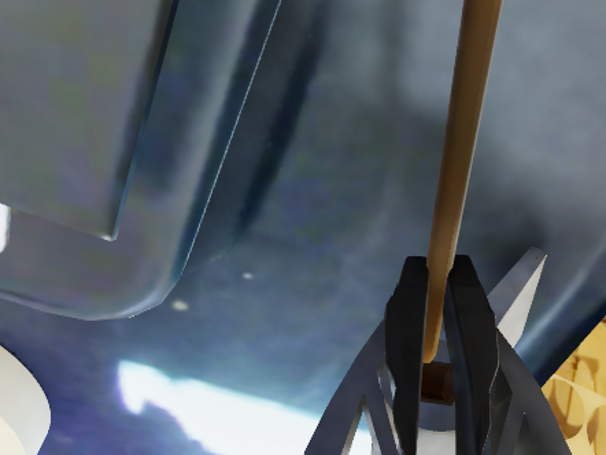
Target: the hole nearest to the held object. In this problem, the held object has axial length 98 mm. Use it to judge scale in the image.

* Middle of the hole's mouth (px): [435, 381]
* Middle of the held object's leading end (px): [424, 353]
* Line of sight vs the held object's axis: 32°
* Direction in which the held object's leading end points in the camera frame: [-0.07, 0.69, 0.72]
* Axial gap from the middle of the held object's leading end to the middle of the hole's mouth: 8 mm
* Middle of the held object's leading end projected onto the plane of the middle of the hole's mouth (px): [420, 377]

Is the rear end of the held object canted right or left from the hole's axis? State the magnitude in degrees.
0°

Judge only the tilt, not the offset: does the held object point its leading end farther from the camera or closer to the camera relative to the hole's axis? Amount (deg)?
Farther, 8°

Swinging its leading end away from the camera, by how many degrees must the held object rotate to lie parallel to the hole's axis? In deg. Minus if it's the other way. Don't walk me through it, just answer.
-8

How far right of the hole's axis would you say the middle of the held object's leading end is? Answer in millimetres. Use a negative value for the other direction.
-3

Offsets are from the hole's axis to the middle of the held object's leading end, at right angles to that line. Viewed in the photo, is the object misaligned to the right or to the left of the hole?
Left

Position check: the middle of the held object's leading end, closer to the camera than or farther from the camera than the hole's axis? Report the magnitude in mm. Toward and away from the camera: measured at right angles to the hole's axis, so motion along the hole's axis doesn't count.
0 mm
